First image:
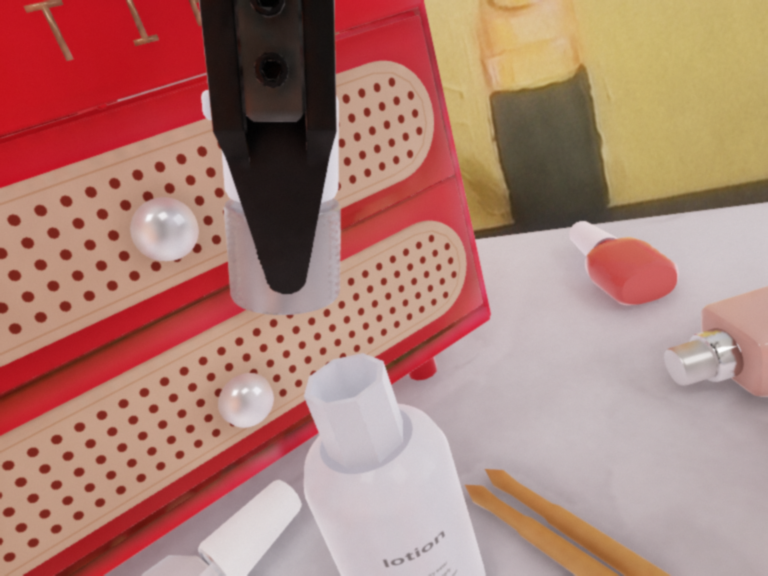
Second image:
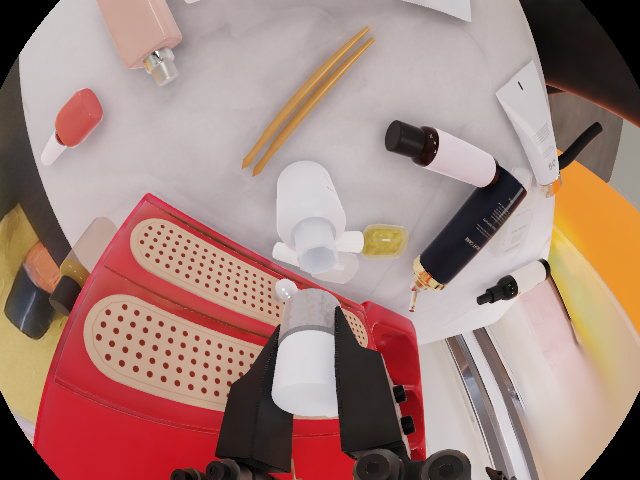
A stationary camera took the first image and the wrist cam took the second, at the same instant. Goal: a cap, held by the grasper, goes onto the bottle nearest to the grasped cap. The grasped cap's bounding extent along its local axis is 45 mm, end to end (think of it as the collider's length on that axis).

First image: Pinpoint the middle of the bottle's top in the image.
x=344, y=378
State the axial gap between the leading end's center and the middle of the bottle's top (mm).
21.4
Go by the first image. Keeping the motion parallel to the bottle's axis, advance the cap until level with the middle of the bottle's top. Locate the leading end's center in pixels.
x=315, y=368
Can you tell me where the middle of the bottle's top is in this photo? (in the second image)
x=318, y=260
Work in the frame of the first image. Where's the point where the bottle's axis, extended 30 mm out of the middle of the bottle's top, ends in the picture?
x=302, y=265
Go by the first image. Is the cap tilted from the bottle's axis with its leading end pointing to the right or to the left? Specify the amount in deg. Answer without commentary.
18° left
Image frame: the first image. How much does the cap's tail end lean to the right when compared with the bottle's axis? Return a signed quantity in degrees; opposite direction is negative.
18
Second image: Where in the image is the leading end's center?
x=312, y=310
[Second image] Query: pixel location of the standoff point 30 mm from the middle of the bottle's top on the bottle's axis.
x=328, y=314
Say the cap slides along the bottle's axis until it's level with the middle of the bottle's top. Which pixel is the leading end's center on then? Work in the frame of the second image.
x=307, y=274
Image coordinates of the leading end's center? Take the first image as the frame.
x=286, y=294
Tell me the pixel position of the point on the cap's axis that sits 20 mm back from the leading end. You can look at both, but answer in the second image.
x=311, y=344
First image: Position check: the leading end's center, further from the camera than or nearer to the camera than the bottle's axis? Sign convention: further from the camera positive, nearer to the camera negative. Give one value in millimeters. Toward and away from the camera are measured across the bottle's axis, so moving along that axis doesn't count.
9.2
